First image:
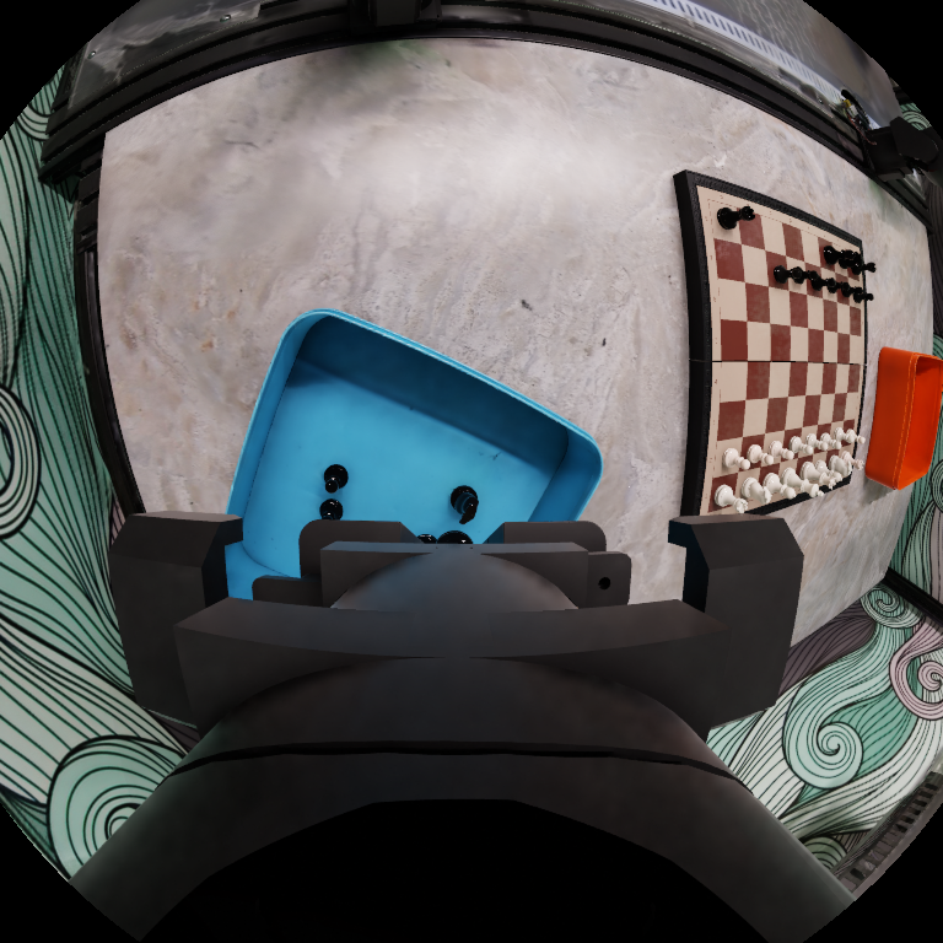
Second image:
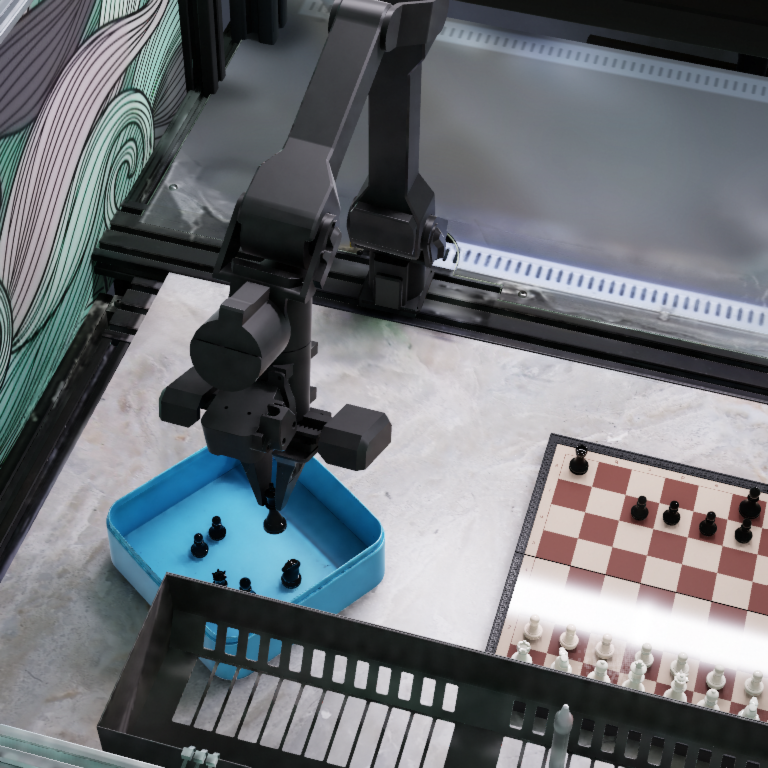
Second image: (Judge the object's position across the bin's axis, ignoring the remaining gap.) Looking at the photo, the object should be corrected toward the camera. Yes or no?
No

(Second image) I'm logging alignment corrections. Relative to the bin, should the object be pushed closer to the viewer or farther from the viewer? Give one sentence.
It should be pushed farther from the viewer.

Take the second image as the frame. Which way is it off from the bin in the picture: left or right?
Right

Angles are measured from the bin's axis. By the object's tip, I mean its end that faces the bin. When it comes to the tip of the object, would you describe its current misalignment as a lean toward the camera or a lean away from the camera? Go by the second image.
Toward

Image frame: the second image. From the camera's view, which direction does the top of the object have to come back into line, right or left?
Right
